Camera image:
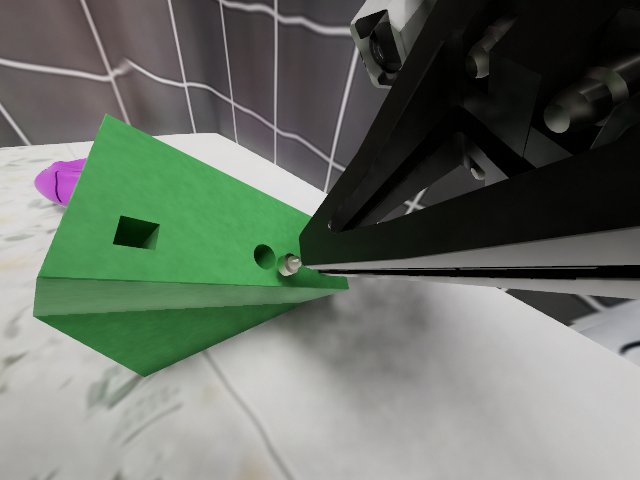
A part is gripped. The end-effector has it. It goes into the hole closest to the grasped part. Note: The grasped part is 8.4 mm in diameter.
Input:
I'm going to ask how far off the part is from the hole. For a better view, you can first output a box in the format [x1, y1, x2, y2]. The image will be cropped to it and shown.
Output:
[230, 210, 330, 310]
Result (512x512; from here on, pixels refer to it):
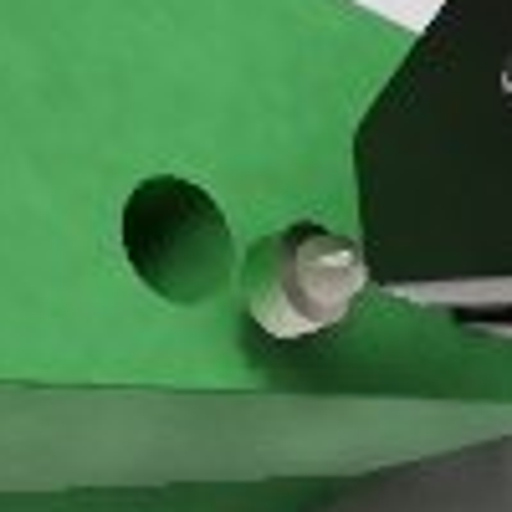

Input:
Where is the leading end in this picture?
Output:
[280, 285]

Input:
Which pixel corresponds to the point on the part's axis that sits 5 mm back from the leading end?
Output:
[325, 269]

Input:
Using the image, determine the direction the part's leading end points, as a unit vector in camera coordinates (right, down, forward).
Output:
[-0.79, 0.31, 0.52]

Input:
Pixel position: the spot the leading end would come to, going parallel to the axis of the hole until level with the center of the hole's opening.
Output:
[236, 303]

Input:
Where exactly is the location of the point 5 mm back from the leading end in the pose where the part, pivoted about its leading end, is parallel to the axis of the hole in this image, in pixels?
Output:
[324, 266]

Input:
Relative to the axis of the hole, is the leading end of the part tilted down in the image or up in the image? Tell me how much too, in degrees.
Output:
3 degrees up

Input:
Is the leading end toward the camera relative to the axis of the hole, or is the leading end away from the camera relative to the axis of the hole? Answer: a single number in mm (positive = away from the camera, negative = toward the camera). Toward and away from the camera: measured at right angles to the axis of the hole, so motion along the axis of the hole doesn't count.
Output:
2.6

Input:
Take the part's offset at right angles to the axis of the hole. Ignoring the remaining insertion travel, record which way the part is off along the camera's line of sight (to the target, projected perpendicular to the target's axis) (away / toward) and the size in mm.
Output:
Away, 2.6 mm

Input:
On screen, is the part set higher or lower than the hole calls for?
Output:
lower

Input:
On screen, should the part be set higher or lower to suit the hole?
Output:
higher
